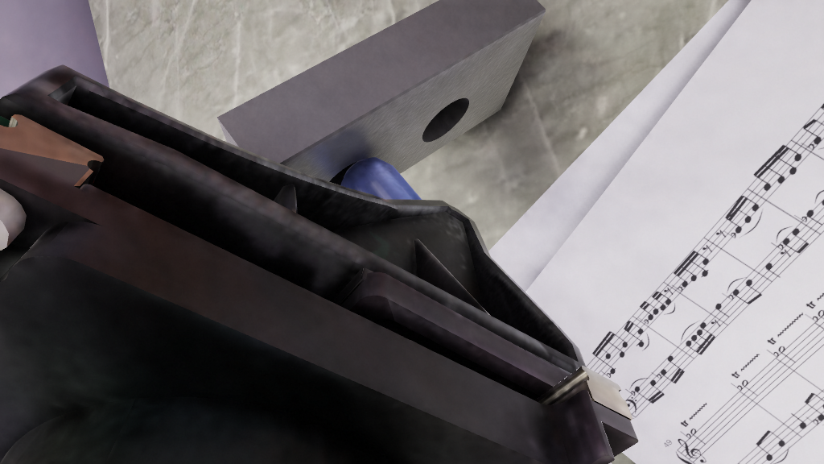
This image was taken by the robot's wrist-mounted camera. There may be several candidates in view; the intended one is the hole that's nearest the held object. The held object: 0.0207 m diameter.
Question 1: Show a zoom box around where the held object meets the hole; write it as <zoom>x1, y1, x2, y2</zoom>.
<zoom>300, 90, 420, 210</zoom>
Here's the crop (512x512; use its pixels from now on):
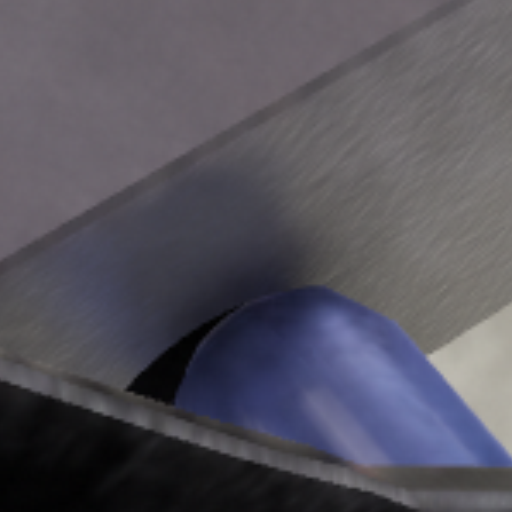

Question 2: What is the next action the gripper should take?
Tilt the held object's tail end 3° away from the camera, pivoting on its leading end. Move the held object 4.9 mm left and 4.7 mm away from the camera. Then push it straight in.

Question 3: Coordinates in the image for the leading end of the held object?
x=241, y=341

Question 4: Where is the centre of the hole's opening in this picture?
x=203, y=390

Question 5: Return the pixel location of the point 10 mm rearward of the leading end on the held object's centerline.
x=316, y=430

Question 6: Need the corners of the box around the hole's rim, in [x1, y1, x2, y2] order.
[88, 293, 313, 482]

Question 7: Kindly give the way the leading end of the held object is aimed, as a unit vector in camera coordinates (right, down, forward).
[-0.62, -0.74, 0.28]

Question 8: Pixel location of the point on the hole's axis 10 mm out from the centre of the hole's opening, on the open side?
x=275, y=481

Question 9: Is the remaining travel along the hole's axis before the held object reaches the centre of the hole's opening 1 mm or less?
yes

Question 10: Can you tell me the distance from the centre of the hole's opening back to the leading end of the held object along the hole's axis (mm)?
0.6 mm

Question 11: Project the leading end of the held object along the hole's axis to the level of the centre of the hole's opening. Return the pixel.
x=237, y=335
